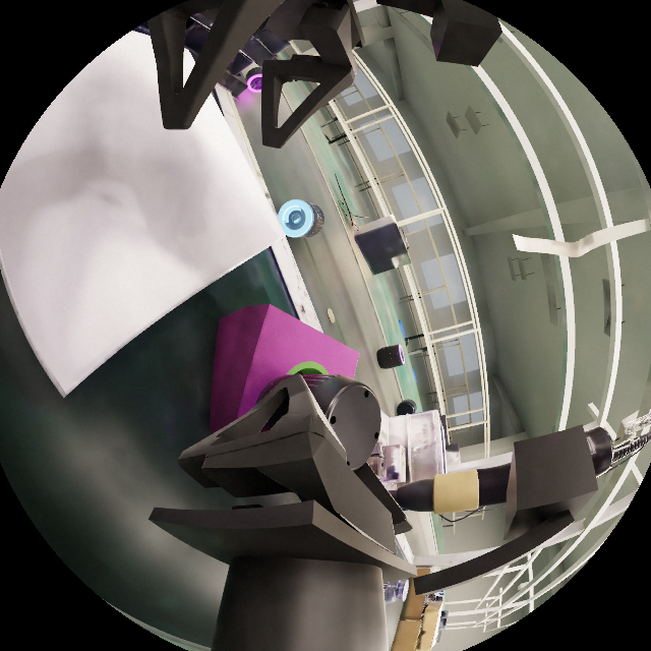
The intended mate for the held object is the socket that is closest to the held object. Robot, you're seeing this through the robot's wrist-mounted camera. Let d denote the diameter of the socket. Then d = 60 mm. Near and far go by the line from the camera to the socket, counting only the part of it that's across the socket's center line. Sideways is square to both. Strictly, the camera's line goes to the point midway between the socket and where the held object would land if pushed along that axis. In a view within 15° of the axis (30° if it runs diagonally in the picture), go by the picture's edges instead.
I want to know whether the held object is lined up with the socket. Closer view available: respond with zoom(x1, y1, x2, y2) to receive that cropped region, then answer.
zoom(180, 270, 420, 510)
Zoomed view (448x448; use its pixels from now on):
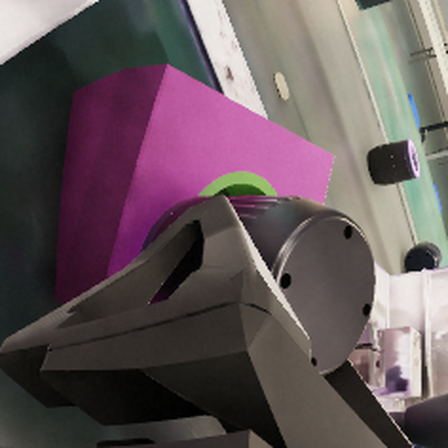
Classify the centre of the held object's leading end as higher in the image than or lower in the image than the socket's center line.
lower
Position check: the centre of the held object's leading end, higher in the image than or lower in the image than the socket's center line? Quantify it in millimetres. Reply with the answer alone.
lower, 12.6 mm
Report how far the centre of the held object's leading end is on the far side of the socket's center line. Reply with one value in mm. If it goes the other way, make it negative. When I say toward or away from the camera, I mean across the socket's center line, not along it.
-26.3
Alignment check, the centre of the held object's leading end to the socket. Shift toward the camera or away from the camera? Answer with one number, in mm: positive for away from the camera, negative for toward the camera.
26.3
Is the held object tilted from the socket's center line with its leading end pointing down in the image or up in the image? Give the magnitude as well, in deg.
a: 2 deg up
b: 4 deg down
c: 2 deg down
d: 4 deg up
b
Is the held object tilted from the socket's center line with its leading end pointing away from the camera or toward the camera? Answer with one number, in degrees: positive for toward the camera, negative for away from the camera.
-8
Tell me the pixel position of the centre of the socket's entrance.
[236, 249]
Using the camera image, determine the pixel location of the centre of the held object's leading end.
[200, 268]
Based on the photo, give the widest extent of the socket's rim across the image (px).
132 px
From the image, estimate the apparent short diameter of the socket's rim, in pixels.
90 px
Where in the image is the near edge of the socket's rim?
[189, 231]
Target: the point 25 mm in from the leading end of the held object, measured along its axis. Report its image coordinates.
[242, 278]
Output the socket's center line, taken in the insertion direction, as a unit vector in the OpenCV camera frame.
[-0.76, -0.01, 0.65]
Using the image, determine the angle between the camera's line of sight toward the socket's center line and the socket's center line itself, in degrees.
48 deg
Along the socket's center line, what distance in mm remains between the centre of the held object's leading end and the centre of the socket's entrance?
9.3 mm
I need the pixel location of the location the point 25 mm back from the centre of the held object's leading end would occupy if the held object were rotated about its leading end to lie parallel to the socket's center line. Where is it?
[247, 286]
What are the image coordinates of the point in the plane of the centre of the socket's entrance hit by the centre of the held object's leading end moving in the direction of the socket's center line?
[185, 262]
